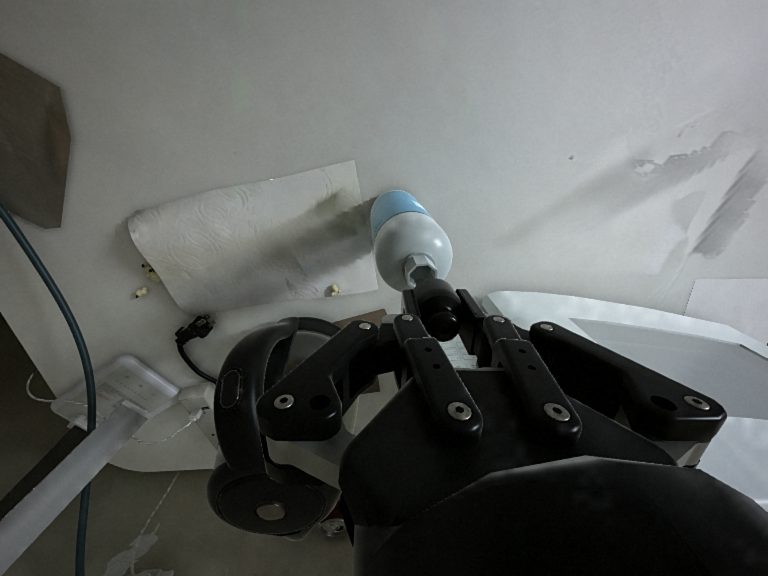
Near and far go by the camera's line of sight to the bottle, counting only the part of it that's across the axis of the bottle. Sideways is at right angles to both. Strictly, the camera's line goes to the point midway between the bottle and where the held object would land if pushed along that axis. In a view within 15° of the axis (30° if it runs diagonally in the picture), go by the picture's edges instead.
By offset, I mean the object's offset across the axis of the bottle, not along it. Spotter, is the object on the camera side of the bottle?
Yes
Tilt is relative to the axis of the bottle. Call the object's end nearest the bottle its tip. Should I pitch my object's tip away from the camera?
No.
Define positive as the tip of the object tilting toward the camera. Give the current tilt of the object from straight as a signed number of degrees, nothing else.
-5
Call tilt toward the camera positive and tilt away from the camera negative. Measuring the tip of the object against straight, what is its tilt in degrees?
-5°
